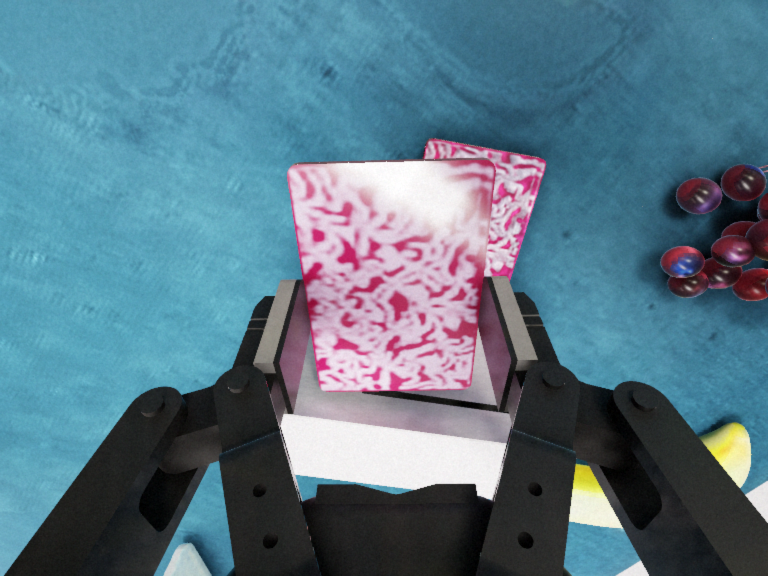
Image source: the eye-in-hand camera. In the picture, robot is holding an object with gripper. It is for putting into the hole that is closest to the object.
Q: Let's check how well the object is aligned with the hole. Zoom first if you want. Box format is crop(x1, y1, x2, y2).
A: crop(170, 80, 610, 520)
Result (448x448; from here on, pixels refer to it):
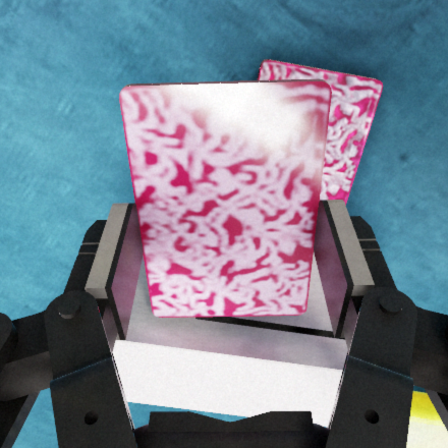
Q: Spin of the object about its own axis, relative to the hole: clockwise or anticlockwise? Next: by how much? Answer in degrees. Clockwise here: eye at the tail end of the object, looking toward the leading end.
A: 1 degree anticlockwise
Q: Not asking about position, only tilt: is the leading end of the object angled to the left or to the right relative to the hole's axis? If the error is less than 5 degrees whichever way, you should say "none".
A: Right
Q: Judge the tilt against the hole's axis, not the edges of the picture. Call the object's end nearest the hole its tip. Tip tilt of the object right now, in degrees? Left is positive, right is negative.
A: -9°
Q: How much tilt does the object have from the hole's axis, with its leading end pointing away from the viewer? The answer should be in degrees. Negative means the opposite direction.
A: 11
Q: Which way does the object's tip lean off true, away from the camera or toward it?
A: Away
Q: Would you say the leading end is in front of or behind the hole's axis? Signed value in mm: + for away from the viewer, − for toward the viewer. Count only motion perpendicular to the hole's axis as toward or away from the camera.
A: -12.5
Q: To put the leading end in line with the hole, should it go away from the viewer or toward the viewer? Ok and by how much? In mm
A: 12.5 mm away
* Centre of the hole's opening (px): (280, 327)
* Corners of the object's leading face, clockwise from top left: (155, 313), (303, 310), (304, 315), (154, 317)
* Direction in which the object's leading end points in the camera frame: [0.03, 0.84, 0.54]
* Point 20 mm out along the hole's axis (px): (292, 286)
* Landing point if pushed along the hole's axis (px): (225, 331)
